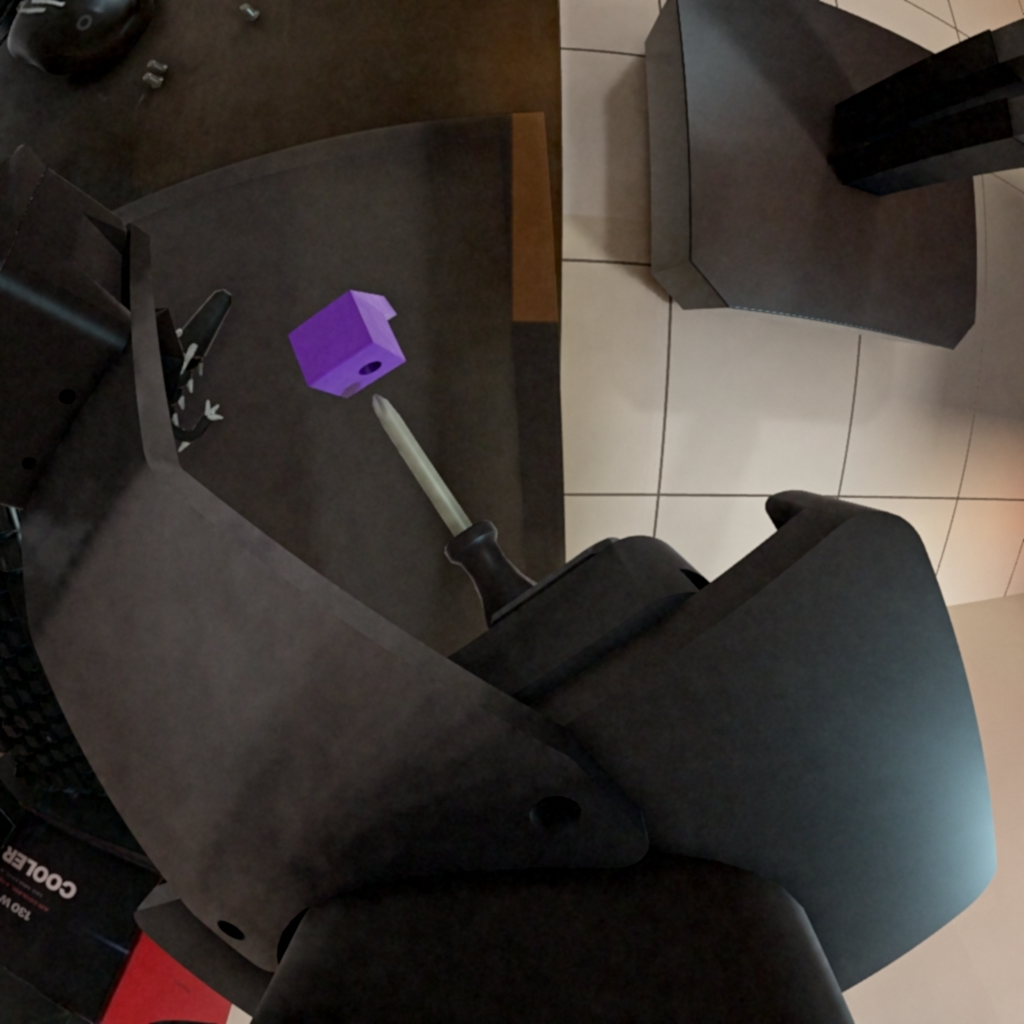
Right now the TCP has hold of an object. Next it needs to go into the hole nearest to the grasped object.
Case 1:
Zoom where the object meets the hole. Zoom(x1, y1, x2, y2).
zoom(310, 330, 480, 500)
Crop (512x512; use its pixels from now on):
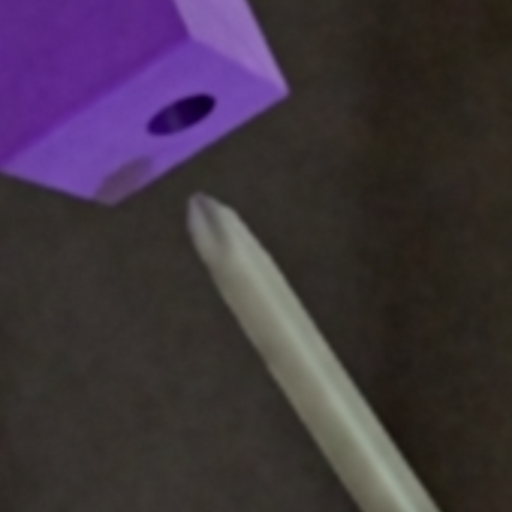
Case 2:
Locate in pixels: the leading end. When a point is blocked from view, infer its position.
[195, 197]
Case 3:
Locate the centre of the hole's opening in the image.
[181, 115]
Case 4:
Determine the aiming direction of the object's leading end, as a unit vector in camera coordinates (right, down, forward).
[-0.56, -0.80, 0.20]
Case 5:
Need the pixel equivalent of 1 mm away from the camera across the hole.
3.9
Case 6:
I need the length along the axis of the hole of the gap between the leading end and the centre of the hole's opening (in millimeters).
8.7 mm
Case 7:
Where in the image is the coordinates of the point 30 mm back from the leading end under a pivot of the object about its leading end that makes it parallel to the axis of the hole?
[315, 459]
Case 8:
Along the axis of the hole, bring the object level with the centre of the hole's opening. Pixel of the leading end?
[164, 127]
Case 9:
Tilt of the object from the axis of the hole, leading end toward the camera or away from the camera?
away
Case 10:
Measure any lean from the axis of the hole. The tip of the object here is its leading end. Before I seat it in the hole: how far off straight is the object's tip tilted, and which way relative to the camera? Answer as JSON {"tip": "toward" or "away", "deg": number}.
{"tip": "away", "deg": 10}
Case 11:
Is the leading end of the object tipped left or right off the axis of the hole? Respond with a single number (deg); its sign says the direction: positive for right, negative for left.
-7
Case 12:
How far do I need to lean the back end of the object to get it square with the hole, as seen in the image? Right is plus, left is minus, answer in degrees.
-7°
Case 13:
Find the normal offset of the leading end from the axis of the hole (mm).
2.3 mm
